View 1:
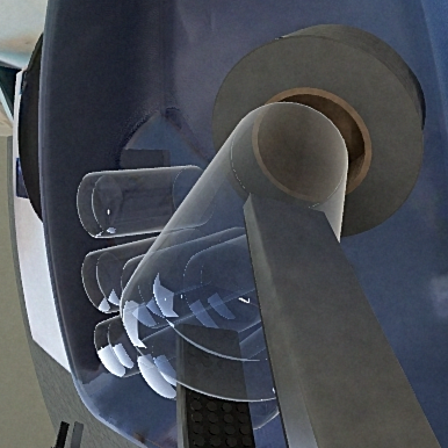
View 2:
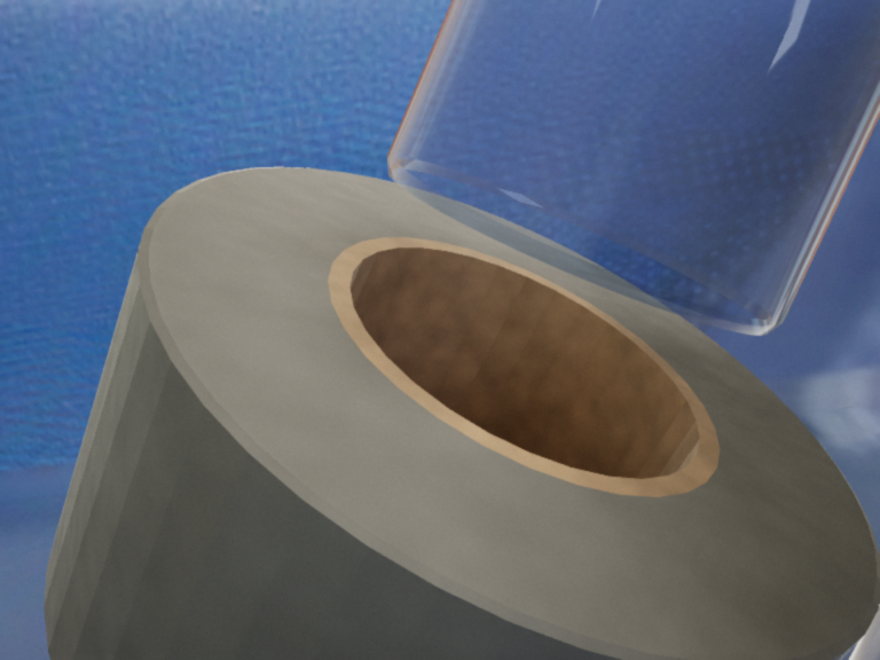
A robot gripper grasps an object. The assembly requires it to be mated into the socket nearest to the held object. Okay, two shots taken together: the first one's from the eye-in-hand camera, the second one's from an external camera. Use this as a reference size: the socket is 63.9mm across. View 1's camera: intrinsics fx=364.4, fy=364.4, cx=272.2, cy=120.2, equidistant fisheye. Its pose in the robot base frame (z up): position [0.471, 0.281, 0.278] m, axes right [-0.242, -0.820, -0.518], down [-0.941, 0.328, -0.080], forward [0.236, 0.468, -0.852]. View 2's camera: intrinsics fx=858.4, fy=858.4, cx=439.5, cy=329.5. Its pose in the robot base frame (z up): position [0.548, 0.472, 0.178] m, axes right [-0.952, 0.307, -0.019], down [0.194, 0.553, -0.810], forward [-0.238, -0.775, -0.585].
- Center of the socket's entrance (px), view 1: (309, 148)
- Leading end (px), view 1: (287, 159)
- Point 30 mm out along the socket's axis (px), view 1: (292, 172)
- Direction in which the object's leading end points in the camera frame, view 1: [0.19, -0.30, 0.93]
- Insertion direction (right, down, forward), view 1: [0.36, -0.34, 0.87]
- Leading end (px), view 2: (576, 245)
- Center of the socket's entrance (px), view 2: (528, 347)
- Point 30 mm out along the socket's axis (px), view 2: (614, 190)
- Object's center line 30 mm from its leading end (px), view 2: (661, 52)
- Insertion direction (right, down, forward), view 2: [-0.40, 0.81, 0.42]
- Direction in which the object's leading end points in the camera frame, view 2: [-0.37, 0.89, 0.26]
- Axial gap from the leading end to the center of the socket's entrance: 21.3 mm
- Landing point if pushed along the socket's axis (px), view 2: (515, 357)
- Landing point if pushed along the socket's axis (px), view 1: (299, 143)

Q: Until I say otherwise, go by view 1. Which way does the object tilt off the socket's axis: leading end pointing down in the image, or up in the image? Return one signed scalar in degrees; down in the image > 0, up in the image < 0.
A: +3

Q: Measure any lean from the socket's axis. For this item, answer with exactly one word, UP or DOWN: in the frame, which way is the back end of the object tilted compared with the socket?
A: UP

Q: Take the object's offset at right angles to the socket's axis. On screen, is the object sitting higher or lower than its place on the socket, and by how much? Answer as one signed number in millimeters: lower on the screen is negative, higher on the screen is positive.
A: +2.0 mm

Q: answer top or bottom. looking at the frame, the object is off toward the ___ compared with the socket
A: top

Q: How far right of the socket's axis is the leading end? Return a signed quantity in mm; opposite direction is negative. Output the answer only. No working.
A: -5.9

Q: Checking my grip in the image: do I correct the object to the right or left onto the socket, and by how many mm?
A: Right, 5.9 mm

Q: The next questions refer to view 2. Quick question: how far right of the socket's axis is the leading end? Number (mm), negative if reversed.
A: -1.1

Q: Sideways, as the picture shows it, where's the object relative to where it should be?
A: Too far left
